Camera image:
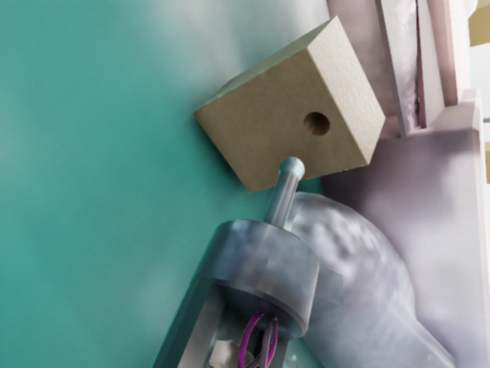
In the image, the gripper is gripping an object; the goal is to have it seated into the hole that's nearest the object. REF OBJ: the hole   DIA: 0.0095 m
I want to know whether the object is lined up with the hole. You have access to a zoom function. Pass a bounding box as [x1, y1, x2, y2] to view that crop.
[210, 90, 390, 270]
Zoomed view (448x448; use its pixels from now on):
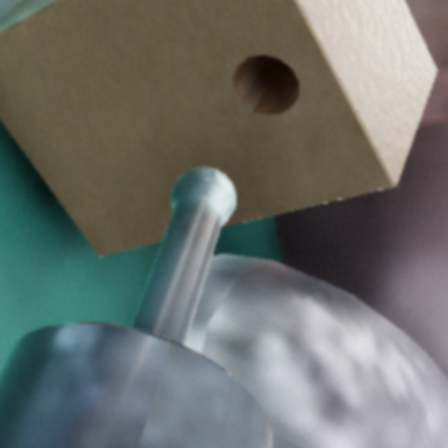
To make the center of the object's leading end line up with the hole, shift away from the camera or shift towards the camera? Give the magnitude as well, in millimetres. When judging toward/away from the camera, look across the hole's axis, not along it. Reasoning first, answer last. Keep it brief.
Leading end at [210, 177], hole at [265, 85]
Gap along the axis ≈ 20.9 mm
Pushed straight in, it lands at [263, 91]
Its miss has a component of 5.5 px away from the camera
Scale that way ≈ 6.12 px/mm
Offset = 5.5 / 6.12 = 0.9 mm
Answer: 0.9 mm towards
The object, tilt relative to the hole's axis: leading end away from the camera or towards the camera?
towards
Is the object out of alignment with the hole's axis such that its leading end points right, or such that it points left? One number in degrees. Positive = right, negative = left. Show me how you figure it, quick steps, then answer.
Leading end at [210, 177]
30 mm back along its center line: [142, 381]
If it were straight, that would be at [102, 354]
The difference has a component of 49.3 px right
At about 10.19 px/mm, that's 49.3 / 10.19 = 4.8 mm
Its back end leans asin(4.8 / 30) = 9° that way, so its leading end points left
Answer: -9
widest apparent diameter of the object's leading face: 51 px
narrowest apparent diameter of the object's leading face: 36 px
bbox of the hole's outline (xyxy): [233, 55, 299, 114]
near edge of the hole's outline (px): [281, 60]
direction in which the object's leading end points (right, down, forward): [0.32, -0.72, 0.62]
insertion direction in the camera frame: [0.45, -0.62, 0.64]
